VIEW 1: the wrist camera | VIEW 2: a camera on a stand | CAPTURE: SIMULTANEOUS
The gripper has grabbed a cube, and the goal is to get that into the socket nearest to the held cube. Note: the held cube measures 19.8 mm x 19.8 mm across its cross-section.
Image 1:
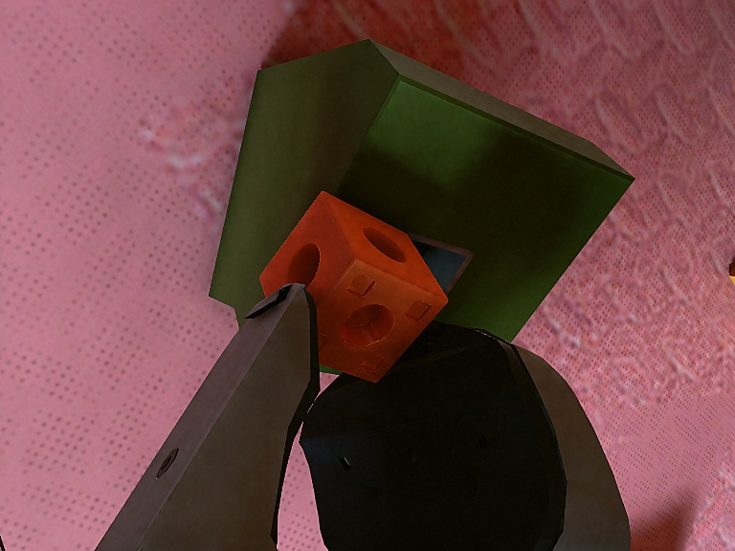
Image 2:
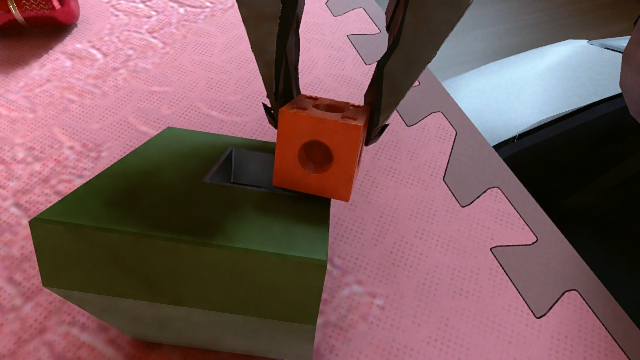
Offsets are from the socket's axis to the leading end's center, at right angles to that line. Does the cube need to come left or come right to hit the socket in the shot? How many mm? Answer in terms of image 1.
Right, 6 mm

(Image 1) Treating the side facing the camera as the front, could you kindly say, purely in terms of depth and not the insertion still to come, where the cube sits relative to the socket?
In front of it

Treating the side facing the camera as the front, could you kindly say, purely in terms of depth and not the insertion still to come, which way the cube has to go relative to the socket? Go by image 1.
Toward the back

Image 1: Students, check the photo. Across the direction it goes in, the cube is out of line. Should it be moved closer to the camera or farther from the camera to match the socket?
Farther

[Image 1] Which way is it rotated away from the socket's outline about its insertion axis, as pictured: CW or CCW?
CW

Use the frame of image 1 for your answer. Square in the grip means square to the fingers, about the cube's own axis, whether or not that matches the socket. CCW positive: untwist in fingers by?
+10°

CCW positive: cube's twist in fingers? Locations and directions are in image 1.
-10°

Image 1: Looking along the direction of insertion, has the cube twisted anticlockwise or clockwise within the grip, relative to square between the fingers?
clockwise
